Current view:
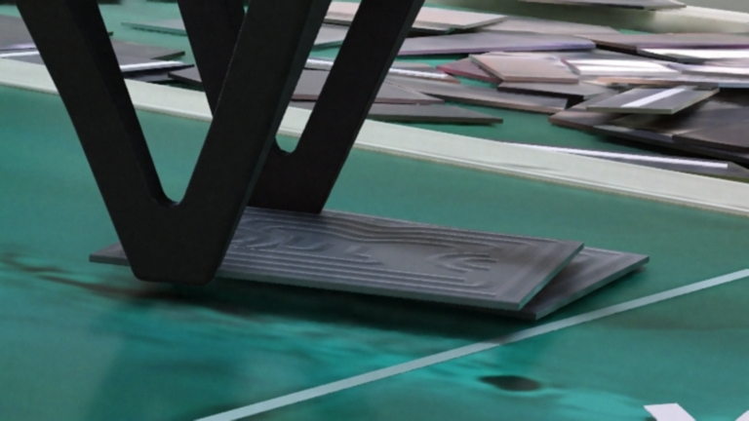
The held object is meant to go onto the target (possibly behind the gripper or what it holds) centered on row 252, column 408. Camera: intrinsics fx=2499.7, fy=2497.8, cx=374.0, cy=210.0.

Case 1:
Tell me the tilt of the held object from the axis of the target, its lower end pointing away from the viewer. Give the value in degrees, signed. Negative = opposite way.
-1
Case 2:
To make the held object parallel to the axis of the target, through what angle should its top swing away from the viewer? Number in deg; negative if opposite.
-1
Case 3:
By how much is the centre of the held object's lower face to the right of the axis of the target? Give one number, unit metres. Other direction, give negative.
-0.012
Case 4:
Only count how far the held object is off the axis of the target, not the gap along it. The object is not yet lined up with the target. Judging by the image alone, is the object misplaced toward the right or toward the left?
Toward the left
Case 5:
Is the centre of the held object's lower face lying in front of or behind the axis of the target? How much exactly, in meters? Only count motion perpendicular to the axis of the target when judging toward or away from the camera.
In front, 0.022 m
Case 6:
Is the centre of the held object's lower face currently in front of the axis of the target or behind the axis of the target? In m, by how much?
In front, 0.022 m
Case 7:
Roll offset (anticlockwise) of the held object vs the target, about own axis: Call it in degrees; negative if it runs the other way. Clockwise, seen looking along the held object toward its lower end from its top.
9
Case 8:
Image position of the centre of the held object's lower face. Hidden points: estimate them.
(348, 257)
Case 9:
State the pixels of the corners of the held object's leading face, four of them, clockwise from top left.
(88, 264), (206, 210), (583, 250), (518, 313)
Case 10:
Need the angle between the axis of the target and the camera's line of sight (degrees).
79°
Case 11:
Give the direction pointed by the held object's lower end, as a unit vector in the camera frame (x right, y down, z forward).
[-0.07, 0.98, 0.16]
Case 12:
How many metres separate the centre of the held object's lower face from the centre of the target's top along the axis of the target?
0.003 m
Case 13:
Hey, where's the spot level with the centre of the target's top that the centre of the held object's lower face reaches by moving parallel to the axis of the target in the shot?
(347, 270)
